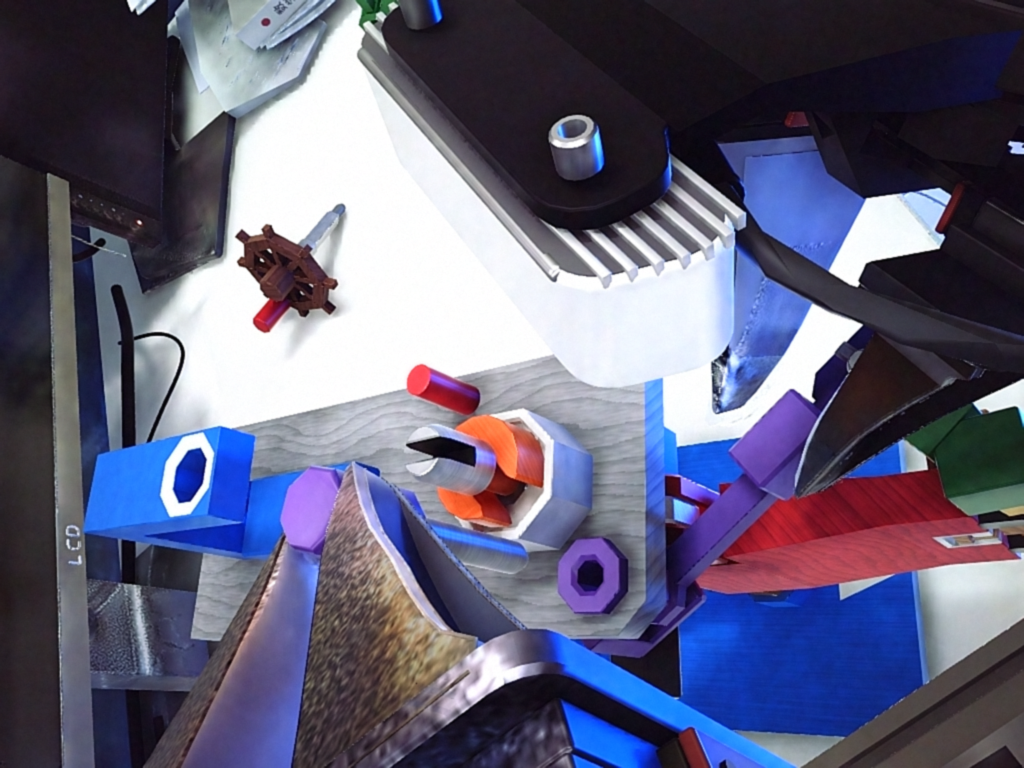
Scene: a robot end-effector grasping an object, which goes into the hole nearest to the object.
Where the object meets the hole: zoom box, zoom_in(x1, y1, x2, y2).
zoom_in(360, 380, 650, 670)
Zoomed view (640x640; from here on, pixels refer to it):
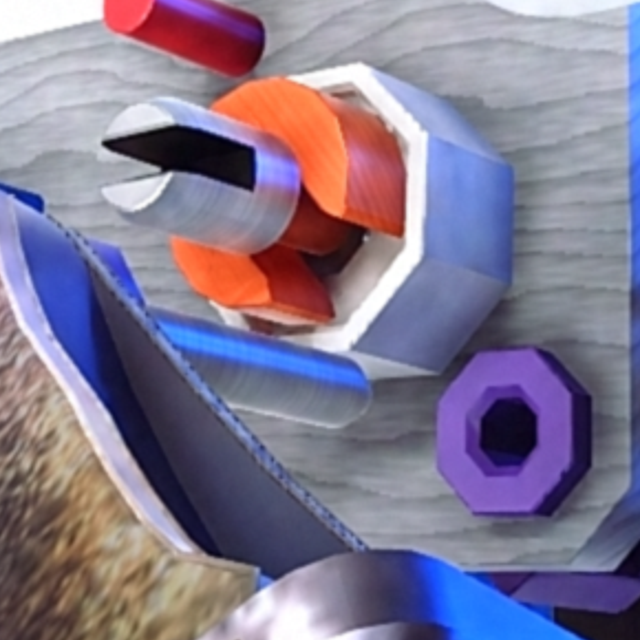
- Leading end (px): (356,396)
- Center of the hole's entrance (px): (502,430)
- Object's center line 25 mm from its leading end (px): (201,358)
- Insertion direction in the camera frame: [0.61, 0.28, 0.74]
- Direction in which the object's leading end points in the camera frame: [0.56, 0.29, 0.78]
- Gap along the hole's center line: 29.8 mm
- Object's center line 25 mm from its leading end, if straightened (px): (187,357)
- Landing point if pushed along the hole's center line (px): (519,434)
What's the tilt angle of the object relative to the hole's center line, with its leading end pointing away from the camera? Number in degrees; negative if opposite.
4
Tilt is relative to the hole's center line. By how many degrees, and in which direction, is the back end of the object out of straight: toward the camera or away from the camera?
4°, toward the camera
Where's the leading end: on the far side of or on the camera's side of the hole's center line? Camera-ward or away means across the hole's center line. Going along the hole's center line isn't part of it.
Camera's side
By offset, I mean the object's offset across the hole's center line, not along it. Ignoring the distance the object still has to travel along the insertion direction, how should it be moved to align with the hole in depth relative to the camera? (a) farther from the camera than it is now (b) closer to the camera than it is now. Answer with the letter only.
a
